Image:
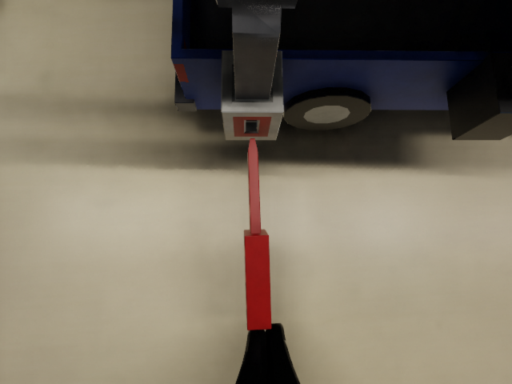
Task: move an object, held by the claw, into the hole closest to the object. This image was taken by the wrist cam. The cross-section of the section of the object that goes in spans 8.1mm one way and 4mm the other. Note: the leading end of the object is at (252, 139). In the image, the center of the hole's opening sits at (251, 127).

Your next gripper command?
Swing the object's back end 11° nearer to the camera, pivoting on its leading end. Move the object 5 mm nearer to the camera. Then push it straight in.
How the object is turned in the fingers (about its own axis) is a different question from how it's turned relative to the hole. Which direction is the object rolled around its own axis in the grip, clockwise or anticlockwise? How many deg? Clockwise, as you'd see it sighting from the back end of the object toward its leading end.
5° clockwise
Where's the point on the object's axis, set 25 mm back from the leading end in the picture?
(254, 201)
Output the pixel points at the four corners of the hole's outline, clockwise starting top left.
(245, 120), (258, 120), (257, 132), (244, 132)
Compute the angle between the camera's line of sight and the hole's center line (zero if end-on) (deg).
70
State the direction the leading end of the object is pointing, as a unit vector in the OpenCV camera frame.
[-0.03, -1.00, -0.02]
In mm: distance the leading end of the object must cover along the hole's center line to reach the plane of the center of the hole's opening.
3 mm
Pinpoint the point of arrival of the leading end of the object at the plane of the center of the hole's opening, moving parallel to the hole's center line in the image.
(252, 131)
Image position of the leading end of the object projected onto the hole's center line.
(251, 134)
